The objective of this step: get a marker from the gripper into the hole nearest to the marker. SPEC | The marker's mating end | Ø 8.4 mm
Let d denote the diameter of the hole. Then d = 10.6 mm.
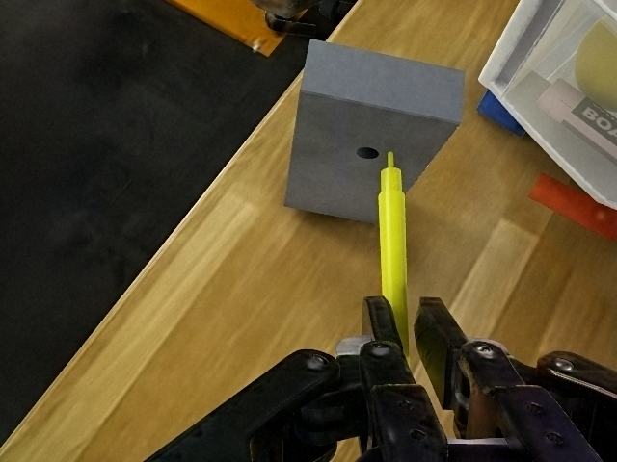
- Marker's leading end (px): [390, 152]
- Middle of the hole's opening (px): [367, 153]
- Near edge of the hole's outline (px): [367, 147]
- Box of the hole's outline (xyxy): [356, 147, 378, 158]
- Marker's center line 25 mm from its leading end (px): [392, 205]
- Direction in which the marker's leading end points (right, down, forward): [0.03, -0.94, 0.34]
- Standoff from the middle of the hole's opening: 7.0 mm
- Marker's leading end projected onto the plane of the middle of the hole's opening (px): [391, 138]
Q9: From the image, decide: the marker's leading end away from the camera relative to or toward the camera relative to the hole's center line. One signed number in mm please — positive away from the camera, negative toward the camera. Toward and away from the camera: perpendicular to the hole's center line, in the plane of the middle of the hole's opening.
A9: -15.4
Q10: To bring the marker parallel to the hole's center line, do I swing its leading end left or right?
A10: Right
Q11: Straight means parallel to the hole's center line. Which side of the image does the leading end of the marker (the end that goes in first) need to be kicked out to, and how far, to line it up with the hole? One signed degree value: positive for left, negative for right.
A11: -8°
